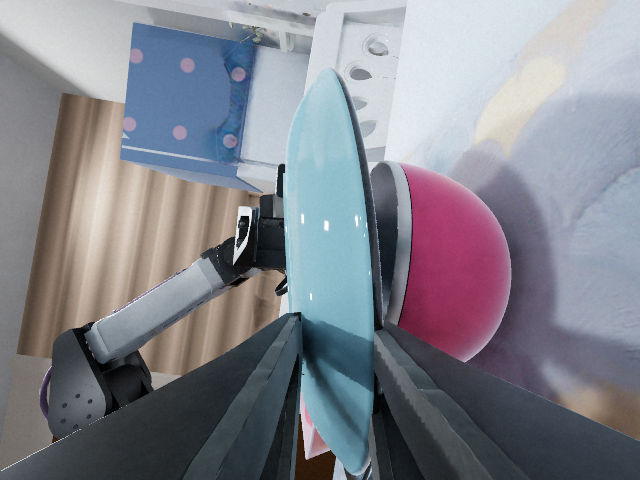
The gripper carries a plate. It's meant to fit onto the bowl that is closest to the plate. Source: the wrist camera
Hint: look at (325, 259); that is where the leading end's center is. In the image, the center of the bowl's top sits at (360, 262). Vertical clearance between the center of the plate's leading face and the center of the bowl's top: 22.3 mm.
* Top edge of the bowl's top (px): (373, 166)
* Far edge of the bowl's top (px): (345, 260)
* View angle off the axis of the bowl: 78°
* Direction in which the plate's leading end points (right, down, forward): [0.99, -0.05, 0.12]
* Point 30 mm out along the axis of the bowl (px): (312, 255)
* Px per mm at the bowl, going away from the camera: 0.3
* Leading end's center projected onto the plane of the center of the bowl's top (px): (363, 264)
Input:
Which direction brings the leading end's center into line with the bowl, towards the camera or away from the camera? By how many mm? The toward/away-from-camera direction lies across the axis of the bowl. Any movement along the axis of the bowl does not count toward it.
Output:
Can't tell exactly from this view: probably between 3.0 mm away and 16.0 mm away. A closer look or another angle would help.
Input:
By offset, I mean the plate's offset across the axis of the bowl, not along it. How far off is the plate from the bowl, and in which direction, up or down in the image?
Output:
1.1 mm down
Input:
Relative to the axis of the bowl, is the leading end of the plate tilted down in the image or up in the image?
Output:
Up
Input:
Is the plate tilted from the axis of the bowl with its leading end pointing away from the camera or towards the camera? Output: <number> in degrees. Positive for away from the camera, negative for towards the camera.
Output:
4
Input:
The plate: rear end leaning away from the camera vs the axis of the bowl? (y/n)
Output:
No
